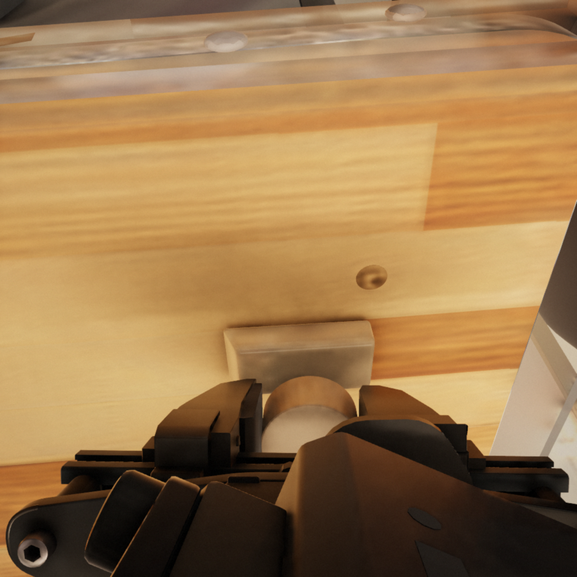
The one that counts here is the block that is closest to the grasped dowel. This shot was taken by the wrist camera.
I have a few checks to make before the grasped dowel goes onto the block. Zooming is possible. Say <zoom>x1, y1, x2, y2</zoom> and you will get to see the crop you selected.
<zoom>190, 240, 430, 480</zoom>
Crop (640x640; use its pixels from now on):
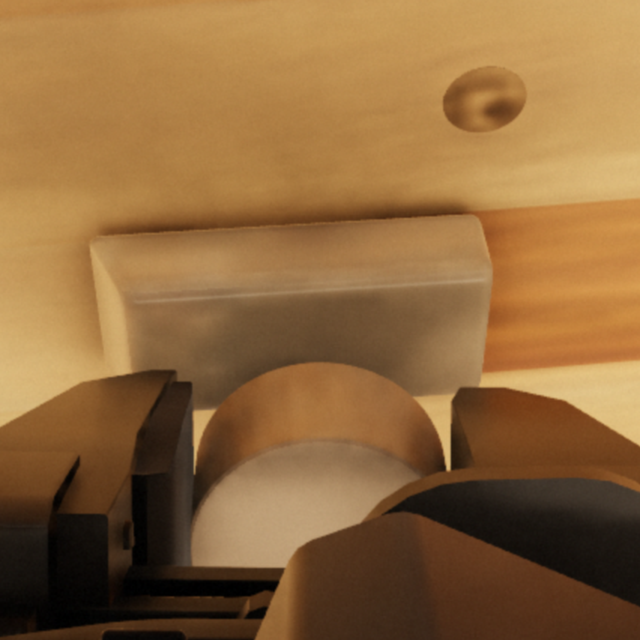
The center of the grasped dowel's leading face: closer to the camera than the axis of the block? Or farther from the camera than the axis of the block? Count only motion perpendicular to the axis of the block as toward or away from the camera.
Farther
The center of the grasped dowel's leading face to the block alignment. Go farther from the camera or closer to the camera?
Closer
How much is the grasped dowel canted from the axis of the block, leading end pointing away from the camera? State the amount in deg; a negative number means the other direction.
+18
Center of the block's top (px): (309, 351)
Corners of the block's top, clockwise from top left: (119, 297), (496, 273), (482, 399), (135, 423)
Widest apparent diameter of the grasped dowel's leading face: 248 px
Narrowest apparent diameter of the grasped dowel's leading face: 206 px
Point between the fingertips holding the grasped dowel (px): (321, 467)
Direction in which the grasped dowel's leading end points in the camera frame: [0.02, -0.38, 0.92]
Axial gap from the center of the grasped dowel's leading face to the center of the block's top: 10.2 mm
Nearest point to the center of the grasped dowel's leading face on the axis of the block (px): (318, 424)
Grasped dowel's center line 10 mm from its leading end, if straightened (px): (329, 545)
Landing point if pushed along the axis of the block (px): (311, 393)
